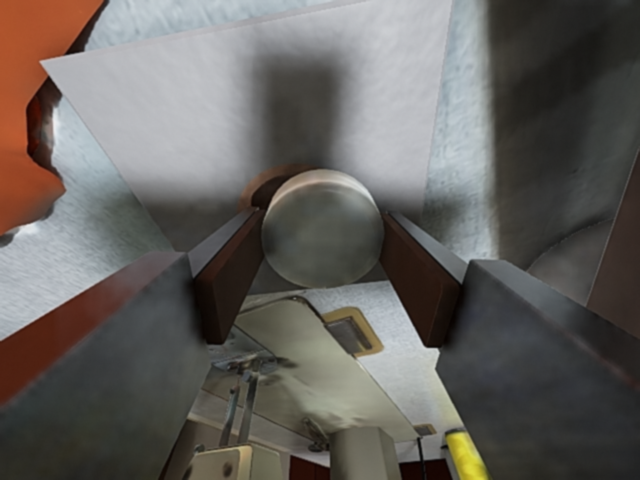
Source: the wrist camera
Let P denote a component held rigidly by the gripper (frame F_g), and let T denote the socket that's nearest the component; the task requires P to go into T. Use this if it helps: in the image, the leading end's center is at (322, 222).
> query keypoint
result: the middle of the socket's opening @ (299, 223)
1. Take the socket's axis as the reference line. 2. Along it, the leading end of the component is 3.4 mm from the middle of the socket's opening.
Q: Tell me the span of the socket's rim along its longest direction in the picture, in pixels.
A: 106 px
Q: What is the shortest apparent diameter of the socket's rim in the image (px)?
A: 88 px
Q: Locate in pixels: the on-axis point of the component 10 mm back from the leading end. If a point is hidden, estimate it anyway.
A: (322, 235)
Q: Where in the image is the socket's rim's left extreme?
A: (246, 222)
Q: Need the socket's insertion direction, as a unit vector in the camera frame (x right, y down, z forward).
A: [-0.02, -0.62, 0.78]
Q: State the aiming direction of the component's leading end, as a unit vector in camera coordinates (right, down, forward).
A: [-0.02, -0.55, 0.83]
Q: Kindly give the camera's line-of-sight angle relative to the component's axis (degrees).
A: 29°
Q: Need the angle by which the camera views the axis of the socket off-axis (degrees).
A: 35°
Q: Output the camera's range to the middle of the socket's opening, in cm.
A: 9.5 cm
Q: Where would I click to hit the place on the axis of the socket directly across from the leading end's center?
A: (299, 228)
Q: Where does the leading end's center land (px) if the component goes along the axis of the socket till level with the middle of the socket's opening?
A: (321, 217)
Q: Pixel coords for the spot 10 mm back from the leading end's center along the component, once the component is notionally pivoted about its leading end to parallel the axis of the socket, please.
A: (322, 237)
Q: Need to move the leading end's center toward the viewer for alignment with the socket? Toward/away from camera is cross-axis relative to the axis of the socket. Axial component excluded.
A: no
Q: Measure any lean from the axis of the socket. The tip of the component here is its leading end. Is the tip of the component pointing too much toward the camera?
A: No
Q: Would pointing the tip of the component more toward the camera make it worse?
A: No
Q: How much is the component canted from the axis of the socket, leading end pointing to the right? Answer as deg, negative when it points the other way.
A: 0
